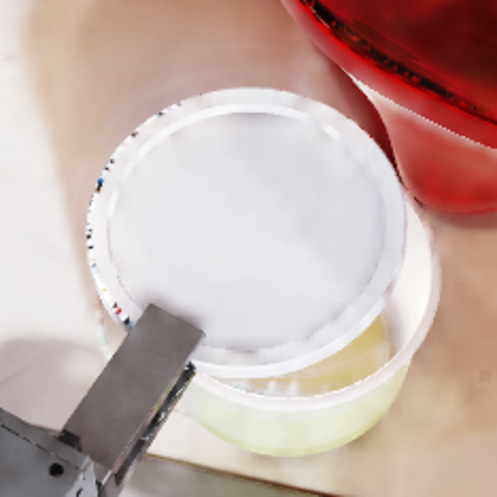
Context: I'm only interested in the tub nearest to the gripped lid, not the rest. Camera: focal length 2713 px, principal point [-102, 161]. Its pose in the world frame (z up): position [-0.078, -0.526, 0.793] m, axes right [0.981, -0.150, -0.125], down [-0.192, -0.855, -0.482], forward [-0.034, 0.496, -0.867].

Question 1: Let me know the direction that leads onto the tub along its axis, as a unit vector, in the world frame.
[0.00, 0.00, -1.00]

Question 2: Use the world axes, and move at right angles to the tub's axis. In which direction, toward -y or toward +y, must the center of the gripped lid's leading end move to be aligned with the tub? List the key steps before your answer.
Move to the right ≈ 15.1 mm, along [0.98, -0.20, 0.00]
Move away from the viewer ≈ -7.2 mm, along [0.20, 0.98, 0.00]
y: 15.1 × -0.2 + -7.2 × 0.98 = -10.1 mm
=> -y

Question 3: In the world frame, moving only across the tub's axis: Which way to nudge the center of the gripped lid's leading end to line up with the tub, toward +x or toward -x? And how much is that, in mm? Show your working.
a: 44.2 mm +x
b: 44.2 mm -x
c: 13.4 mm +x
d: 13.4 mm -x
Move to the right ≈ 15.1 mm, along [0.98, -0.20, 0.00]
Move away from the viewer ≈ -7.2 mm, along [0.20, 0.98, 0.00]
x: 15.1 × 0.98 + -7.2 × 0.2 = 13.4 mm
=> c

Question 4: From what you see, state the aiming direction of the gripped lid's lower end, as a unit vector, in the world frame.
[0.00, -0.01, -1.00]

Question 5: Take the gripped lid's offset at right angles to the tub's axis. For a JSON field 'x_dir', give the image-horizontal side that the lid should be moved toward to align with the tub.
right

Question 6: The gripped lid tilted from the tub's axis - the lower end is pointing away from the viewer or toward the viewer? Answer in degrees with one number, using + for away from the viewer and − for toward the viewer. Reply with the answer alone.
-1

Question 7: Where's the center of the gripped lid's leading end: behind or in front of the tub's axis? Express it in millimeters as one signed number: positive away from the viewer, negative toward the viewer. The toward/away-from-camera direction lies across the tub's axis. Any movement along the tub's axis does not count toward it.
7.2

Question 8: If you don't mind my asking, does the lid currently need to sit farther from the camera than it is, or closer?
closer

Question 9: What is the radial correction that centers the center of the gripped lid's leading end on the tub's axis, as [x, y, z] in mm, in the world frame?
[13.4, -10.1, 0.0]

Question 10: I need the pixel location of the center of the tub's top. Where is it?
[284, 268]

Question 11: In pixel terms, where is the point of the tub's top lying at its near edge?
[287, 410]

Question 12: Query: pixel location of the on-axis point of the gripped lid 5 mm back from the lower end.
[245, 227]

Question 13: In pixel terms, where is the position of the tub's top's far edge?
[282, 134]

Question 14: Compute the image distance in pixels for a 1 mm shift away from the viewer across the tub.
2.2

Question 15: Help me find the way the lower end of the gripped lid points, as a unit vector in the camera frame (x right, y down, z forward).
[0.13, 0.49, 0.86]

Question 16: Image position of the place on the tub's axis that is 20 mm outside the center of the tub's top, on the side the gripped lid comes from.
[284, 245]

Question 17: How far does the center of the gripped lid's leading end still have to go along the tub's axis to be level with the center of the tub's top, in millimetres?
17.2 mm

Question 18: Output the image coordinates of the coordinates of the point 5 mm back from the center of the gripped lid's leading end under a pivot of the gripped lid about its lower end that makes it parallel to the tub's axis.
[245, 227]

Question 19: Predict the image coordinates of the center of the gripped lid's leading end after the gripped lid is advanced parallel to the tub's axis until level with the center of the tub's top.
[246, 252]
